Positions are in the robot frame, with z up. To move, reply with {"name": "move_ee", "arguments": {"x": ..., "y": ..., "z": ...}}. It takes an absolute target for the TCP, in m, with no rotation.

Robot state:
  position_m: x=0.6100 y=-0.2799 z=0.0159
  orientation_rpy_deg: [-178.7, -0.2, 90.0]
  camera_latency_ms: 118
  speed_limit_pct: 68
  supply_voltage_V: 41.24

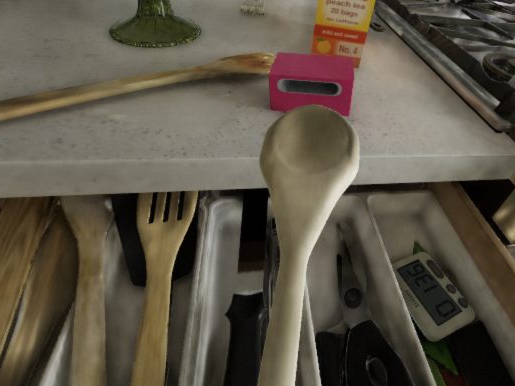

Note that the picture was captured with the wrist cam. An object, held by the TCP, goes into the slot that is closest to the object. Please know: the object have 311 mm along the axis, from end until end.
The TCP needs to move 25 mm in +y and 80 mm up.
{"name": "move_ee", "arguments": {"x": 0.6100, "y": -0.2549, "z": 0.0959}}
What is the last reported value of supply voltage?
41.24 V
